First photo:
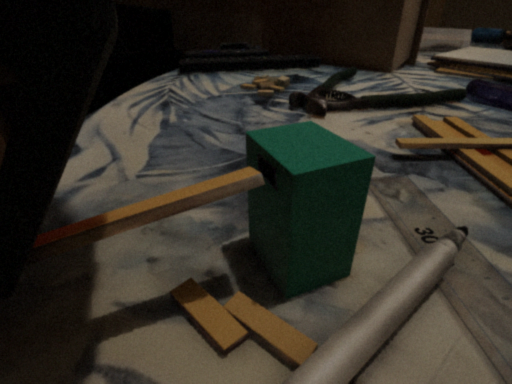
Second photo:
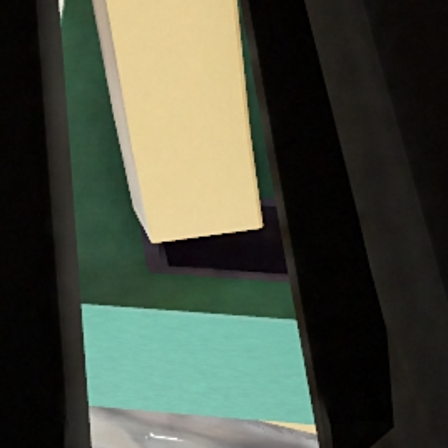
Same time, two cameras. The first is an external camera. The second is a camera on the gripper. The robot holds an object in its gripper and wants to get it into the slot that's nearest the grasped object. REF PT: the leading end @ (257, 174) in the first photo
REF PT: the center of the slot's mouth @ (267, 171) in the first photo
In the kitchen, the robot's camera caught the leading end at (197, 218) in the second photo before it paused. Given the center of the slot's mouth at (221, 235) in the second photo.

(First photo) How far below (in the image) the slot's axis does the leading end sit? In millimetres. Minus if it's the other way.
+0.5
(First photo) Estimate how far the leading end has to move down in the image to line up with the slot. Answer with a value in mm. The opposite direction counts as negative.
-0.5
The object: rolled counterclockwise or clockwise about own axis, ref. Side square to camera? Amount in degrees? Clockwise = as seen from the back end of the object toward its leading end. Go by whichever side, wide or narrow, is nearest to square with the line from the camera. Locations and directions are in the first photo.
clockwise, 20.3°
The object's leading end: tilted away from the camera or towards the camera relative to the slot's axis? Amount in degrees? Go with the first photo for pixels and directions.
towards, 2.0°
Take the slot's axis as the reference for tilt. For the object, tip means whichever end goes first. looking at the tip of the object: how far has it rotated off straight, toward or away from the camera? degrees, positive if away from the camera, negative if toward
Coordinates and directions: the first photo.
-2.0°
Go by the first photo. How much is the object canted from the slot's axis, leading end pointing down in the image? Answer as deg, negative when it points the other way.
-5.8
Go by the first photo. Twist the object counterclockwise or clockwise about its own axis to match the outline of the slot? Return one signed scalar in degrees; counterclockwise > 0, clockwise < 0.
-12.5
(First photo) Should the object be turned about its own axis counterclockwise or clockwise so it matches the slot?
clockwise
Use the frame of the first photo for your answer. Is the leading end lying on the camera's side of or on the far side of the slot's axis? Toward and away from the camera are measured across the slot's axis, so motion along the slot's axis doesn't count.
camera's side
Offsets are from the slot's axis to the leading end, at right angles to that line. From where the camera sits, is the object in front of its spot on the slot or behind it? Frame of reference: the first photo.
in front
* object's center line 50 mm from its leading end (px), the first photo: (105, 225)
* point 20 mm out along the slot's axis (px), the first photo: (212, 182)
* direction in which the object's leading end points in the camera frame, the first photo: [0.90, -0.32, 0.29]
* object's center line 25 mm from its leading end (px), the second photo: (167, 50)
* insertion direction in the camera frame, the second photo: [0.13, 0.48, 0.87]
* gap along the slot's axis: 4.5 mm
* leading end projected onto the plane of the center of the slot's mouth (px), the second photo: (201, 239)
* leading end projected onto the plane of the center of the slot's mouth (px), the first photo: (269, 172)
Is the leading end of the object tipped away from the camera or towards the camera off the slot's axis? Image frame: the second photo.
towards
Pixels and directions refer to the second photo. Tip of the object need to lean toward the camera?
No
